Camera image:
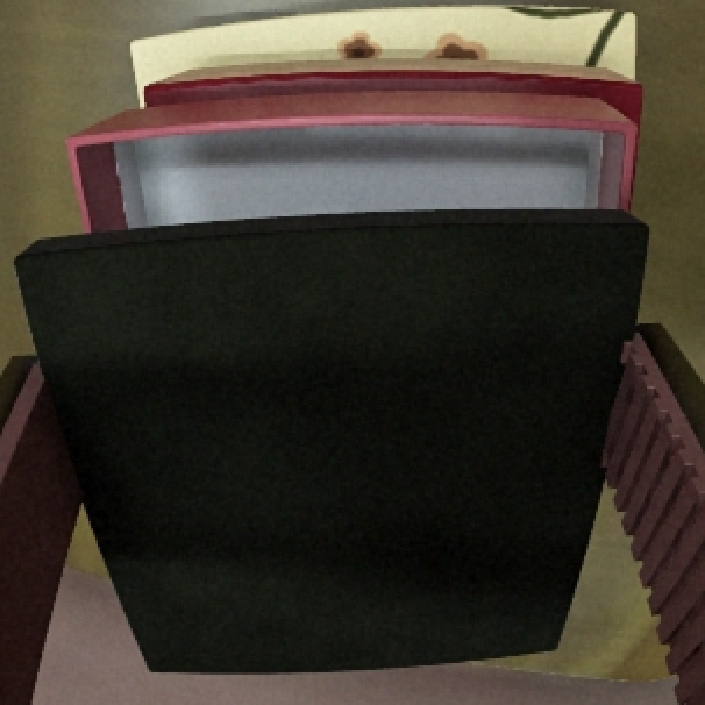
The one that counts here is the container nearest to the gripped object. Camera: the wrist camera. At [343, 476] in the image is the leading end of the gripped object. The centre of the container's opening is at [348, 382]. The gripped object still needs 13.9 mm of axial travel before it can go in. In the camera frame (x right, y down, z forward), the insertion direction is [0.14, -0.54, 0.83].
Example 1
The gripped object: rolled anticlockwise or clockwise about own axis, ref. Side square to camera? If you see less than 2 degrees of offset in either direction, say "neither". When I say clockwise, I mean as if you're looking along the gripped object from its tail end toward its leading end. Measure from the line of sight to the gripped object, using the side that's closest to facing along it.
neither
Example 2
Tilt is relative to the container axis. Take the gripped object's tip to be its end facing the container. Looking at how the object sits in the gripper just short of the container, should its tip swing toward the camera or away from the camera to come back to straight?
Its tip should swing 6° toward the camera.
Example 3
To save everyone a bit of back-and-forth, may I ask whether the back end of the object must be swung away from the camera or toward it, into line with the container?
Away
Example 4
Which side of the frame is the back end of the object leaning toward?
Right
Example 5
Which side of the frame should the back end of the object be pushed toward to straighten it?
Left
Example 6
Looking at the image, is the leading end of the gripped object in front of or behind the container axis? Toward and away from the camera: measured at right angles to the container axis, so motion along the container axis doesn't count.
behind
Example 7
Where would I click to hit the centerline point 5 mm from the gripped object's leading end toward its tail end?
[344, 498]
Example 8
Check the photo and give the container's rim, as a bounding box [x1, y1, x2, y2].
[73, 131, 628, 559]
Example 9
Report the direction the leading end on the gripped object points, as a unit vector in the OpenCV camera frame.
[-0.03, -0.48, 0.88]
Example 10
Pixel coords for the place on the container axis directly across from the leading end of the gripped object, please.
[335, 436]
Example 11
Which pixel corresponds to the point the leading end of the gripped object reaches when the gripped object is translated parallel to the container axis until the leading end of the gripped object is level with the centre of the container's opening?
[354, 420]
